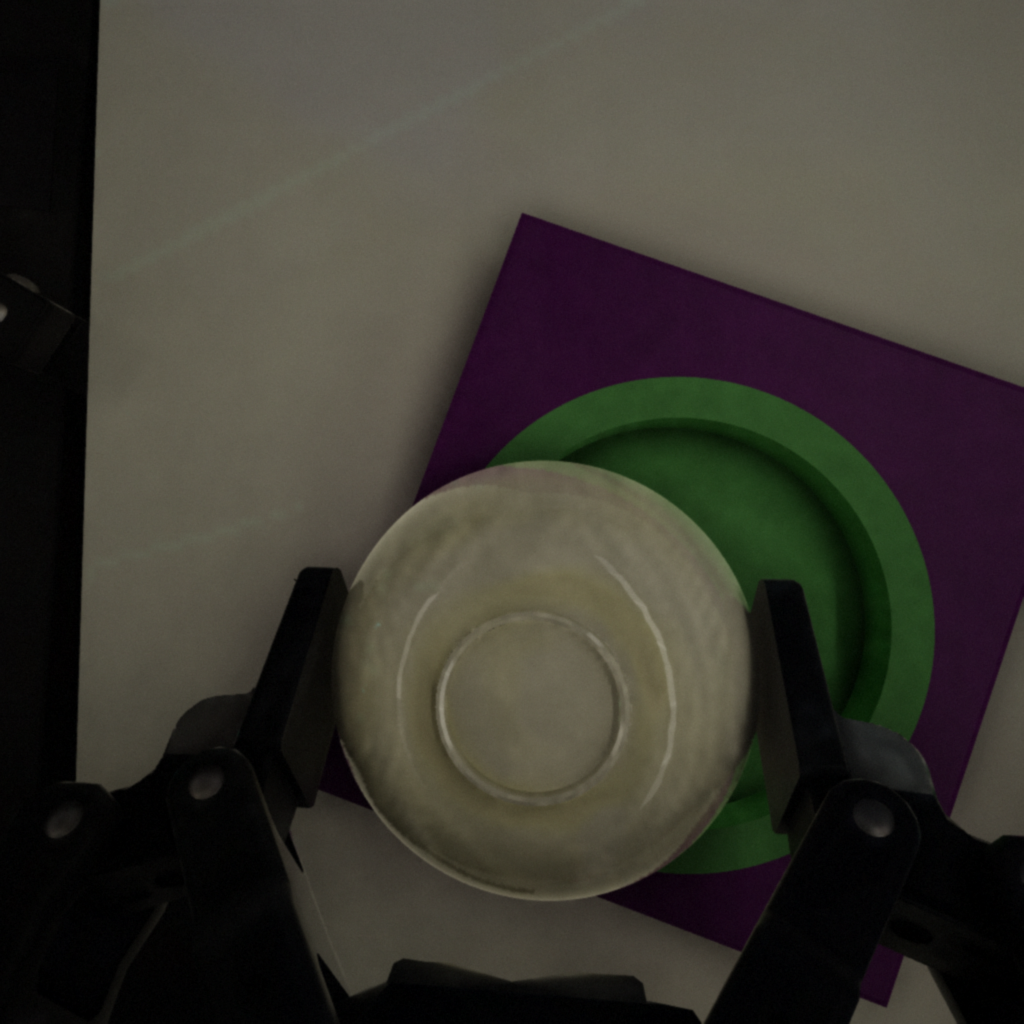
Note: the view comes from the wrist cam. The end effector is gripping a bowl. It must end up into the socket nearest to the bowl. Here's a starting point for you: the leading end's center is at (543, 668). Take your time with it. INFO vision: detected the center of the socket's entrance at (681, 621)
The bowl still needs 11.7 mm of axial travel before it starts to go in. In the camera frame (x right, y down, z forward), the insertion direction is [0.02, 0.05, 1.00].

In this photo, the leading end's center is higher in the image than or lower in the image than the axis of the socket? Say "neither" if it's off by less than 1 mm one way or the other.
Lower
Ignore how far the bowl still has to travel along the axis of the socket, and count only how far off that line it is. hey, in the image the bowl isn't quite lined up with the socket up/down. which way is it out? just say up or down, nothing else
down
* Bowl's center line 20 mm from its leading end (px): (537, 684)
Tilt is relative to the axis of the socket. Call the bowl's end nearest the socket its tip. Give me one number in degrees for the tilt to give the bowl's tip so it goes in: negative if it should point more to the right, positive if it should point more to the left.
+4°
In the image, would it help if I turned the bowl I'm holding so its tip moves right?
No
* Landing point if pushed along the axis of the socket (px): (542, 659)
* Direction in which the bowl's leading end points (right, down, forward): [0.09, 0.06, 0.99]
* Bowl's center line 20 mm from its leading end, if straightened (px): (546, 686)
